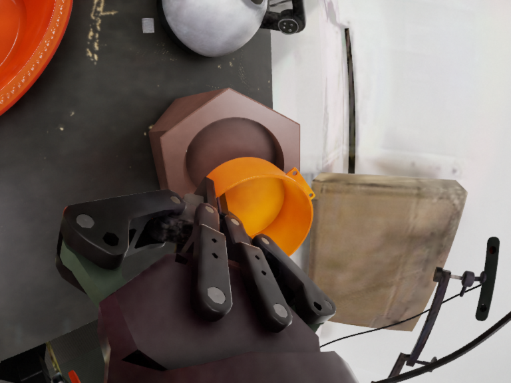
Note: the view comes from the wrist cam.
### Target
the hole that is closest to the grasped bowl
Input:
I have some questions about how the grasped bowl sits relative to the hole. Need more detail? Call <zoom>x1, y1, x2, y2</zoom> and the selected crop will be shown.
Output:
<zoom>110, 60, 340, 290</zoom>
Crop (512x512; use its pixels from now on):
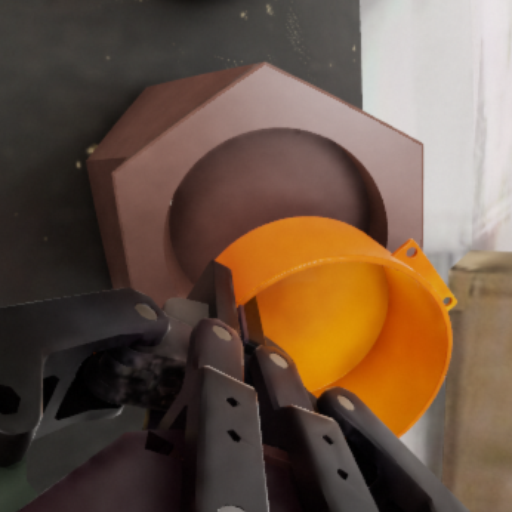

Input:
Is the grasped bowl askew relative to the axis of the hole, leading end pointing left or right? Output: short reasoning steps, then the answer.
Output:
Leading end at (294, 314)
30 mm back along its center line: (318, 359)
If it were straight, that would be at (307, 353)
The difference has a component of 9.2 px right
At about 3.08 px/mm, that's 9.2 / 3.08 = 3.0 mm
Its tail end leans asin(3.0 / 30) = 6° that way, so its leading end points left
=> left

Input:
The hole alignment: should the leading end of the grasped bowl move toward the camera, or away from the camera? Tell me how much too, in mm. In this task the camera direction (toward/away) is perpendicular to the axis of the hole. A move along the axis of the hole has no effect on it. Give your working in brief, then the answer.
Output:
Leading end at (294, 314), hole at (277, 242)
Gap along the axis ≈ 13.6 mm
Pushed straight in, it lands at (289, 299)
Its miss has a component of 57.7 px away from the camera
Scale that way ≈ 2.4 px/mm
Offset = 57.7 / 2.4 = 24.0 mm
=> toward, 24.0 mm

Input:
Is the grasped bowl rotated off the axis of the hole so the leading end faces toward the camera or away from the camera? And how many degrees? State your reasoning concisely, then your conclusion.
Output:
If it were straight, the grasped bowl would be seen about 27° from end-on
It's seen about 34° from end-on
Its tail end leans 34 - 27 = 7° away from the camera, so its leading end points toward the camera
=> toward, 7 degrees
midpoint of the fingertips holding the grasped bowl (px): (214, 296)
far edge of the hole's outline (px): (308, 337)
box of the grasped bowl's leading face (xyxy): [192, 216, 387, 395]
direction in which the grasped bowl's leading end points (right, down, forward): [-0.31, -0.46, 0.83]
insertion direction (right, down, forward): [-0.19, -0.39, 0.90]
